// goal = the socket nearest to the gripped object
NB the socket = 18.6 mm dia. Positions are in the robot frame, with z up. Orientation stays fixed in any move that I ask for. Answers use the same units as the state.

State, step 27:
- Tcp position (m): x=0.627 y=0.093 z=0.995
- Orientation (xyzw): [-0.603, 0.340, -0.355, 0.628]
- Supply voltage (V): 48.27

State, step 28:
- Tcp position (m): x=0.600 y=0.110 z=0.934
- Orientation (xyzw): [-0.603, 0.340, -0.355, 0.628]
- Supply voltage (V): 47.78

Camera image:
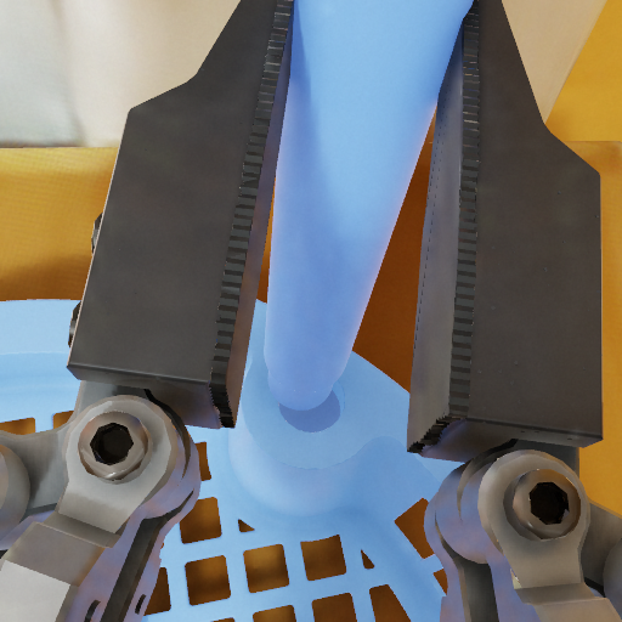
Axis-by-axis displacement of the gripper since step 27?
x=-0.027 y=0.017 z=-0.061
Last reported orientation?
[-0.603, 0.340, -0.355, 0.628]
